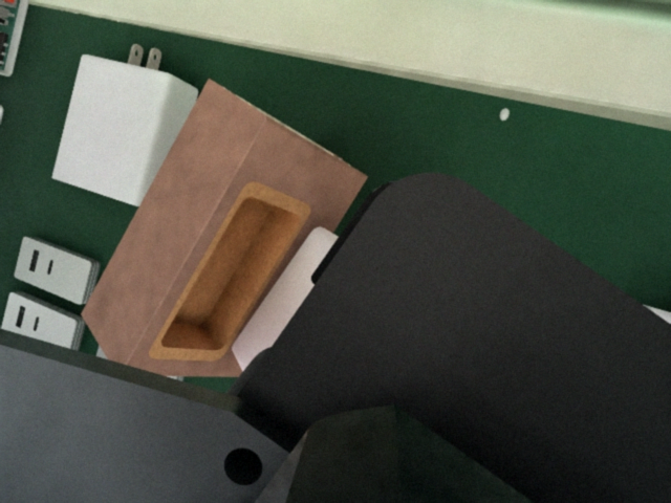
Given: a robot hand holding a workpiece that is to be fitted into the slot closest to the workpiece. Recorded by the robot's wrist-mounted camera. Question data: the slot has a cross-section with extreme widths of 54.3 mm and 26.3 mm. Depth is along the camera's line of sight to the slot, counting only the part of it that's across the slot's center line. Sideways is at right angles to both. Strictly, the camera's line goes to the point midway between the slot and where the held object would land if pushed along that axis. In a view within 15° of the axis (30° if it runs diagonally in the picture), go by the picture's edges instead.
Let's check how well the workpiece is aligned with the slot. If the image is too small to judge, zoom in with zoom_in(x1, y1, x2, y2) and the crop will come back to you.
zoom_in(110, 70, 440, 400)
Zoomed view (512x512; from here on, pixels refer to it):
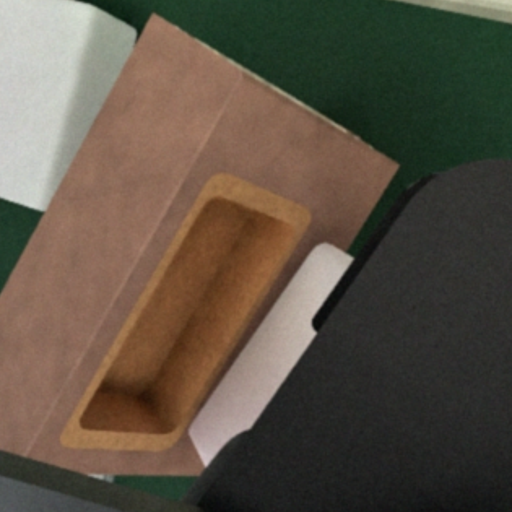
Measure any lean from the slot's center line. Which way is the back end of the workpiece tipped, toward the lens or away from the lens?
Toward the lens
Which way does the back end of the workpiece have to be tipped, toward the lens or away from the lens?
Away from the lens
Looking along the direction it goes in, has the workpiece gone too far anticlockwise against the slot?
No
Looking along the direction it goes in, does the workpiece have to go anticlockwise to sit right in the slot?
Yes
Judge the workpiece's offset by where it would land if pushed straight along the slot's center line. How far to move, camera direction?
27 mm toward the camera.
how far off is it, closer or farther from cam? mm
farther, 27 mm
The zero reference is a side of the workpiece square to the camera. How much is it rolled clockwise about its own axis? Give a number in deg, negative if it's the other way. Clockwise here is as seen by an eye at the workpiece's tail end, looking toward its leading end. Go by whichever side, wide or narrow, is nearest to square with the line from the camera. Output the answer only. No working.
-22
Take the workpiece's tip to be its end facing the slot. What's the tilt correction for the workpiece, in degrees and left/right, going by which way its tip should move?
6° left
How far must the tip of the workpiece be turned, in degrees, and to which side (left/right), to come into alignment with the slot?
6 degrees, left
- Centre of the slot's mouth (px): (190, 324)
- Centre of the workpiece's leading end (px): (292, 357)
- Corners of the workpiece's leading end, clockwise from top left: (319, 237), (397, 283), (269, 463), (182, 435)
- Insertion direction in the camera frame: [-0.63, -0.51, 0.58]
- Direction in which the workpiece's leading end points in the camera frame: [-0.45, -0.44, 0.78]
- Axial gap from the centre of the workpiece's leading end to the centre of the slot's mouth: 5 mm
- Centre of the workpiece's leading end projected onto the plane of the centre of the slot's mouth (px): (279, 344)
